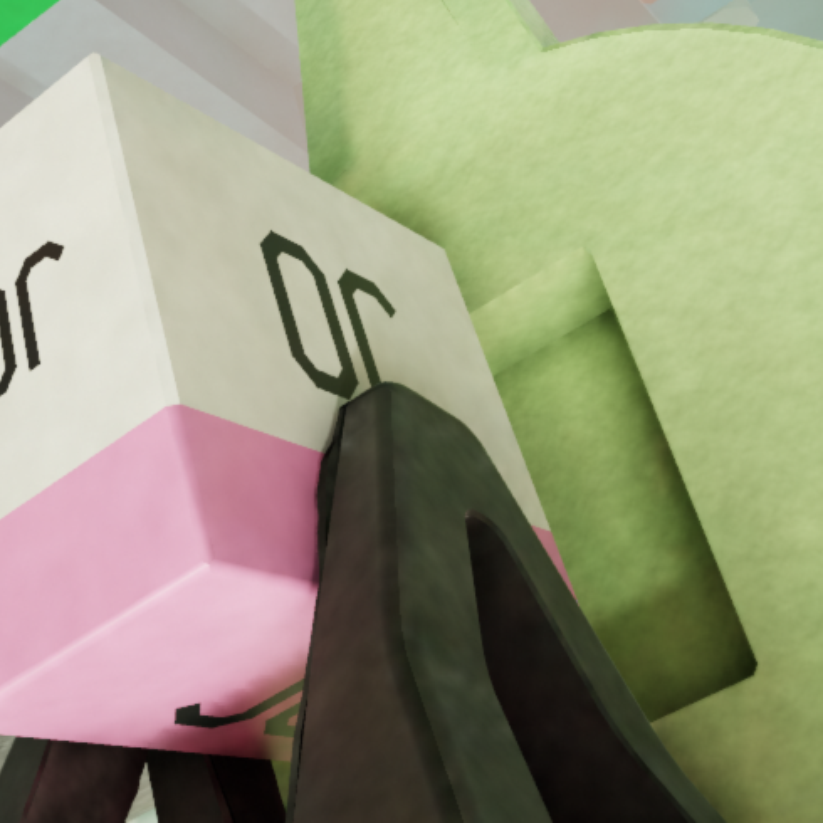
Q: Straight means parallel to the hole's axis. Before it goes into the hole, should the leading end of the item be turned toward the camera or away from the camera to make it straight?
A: toward
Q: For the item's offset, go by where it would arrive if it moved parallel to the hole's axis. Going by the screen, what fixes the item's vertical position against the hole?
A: Bring it higher
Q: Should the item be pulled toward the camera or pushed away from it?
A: pulled
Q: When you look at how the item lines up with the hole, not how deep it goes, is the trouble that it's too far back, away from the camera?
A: Yes
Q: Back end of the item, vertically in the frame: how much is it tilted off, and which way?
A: 5°, down
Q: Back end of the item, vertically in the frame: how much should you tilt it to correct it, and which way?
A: 5°, up
